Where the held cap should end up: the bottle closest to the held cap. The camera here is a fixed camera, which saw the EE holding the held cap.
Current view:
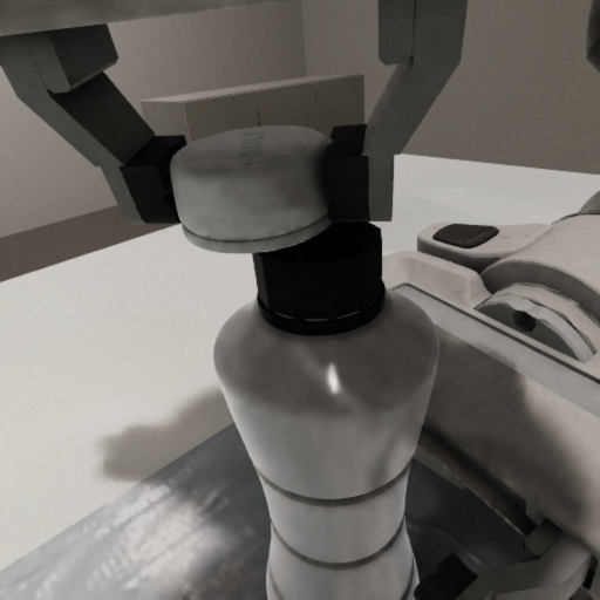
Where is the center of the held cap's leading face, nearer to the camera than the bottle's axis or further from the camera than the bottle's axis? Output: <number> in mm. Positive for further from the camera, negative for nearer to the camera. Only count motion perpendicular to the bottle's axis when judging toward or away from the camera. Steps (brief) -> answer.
Leading end at (260, 217), bottle at (316, 237)
Gap along the axis ≈ 6.0 mm
Pushed straight on, it lands at (263, 238)
Its miss has a component of 3.7 px further from the camera
Scale that way ≈ 1.38 px/mm
Offset = 3.7 / 1.38 = 2.7 mm
So: 2.7

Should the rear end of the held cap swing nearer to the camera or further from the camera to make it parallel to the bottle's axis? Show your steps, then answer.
If it were straight, the held cap would be seen about 72° from end-on
It's seen about 67° from end-on
Its rear end leans 72 - 67 = 5° nearer to the camera, so its leading end points further from the camera
So: further

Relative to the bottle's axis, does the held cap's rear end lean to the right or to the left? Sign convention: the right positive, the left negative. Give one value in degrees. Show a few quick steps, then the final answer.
Leading end at (260, 217)
10 mm back along its center line: (254, 180)
If it were straight, that would be at (255, 179)
The difference has a component of 0.9 px to the left
At about 4.02 px/mm, that's 0.9 / 4.02 = 0.2 mm
Its rear end leans asin(0.2 / 10) = 1° that way, so its leading end points to the right
So: -1

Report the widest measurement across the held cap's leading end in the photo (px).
156

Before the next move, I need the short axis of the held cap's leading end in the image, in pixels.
63

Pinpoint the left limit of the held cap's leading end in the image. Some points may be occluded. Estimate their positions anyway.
(184, 226)

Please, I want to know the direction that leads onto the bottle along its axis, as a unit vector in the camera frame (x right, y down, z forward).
[0.09, 0.87, 0.49]

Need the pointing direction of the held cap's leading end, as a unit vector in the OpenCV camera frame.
[0.10, 0.82, 0.57]

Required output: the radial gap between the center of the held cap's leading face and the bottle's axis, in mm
14.2
